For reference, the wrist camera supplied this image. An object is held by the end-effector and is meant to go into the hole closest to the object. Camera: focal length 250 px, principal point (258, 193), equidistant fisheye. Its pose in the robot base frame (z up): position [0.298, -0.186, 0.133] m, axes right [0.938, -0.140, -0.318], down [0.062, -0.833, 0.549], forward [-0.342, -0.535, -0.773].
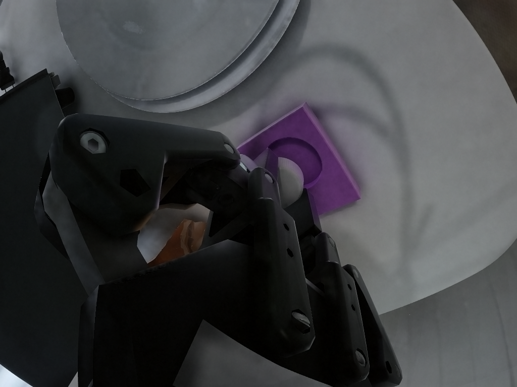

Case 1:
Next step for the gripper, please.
Tilt the object's tail end 11° left and 5° to the far side, pivoting on its leading end. Shift the object 0.003 m right and 0.009 m to the near side. Then push it straight in.
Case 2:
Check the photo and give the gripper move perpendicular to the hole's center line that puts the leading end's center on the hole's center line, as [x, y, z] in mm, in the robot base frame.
[7.4, 6.8, 0.0]
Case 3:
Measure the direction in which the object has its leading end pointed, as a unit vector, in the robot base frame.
[-0.21, 0.02, -0.98]
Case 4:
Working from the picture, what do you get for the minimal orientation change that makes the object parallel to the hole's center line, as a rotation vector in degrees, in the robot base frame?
[-1, -12, 0]
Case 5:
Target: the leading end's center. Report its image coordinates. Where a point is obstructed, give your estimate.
(278, 179)
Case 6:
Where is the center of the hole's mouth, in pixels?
(291, 165)
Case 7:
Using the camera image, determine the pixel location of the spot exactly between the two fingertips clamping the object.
(277, 183)
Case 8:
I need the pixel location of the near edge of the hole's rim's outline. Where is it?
(304, 140)
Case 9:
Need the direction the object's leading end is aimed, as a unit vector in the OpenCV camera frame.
[0.11, -0.56, 0.82]
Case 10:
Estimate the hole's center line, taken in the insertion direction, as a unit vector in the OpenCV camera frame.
[0.32, -0.55, 0.77]
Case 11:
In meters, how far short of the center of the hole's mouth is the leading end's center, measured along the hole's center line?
0.005 m
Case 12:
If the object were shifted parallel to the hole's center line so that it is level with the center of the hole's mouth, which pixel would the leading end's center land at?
(280, 175)
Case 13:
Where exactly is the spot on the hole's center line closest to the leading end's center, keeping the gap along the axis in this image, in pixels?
(290, 169)
